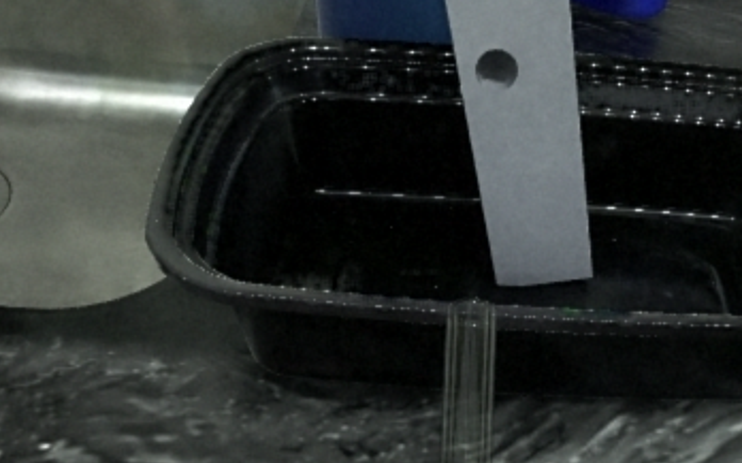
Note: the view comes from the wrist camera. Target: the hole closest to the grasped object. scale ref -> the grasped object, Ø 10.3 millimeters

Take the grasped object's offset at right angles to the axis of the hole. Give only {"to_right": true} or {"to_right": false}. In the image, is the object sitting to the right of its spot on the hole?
{"to_right": false}
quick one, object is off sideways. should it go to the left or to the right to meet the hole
to the right
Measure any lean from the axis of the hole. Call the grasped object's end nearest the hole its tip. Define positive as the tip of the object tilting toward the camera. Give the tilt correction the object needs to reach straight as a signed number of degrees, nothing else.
-20
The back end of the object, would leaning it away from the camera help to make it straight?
No
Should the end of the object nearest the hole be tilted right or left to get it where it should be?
left
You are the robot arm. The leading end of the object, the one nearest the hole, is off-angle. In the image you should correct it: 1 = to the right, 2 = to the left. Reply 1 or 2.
2
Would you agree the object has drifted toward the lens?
Yes
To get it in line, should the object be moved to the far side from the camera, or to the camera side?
To the far side from the camera, 2.5 mm.
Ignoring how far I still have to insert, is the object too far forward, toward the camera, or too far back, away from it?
It's too far forward.
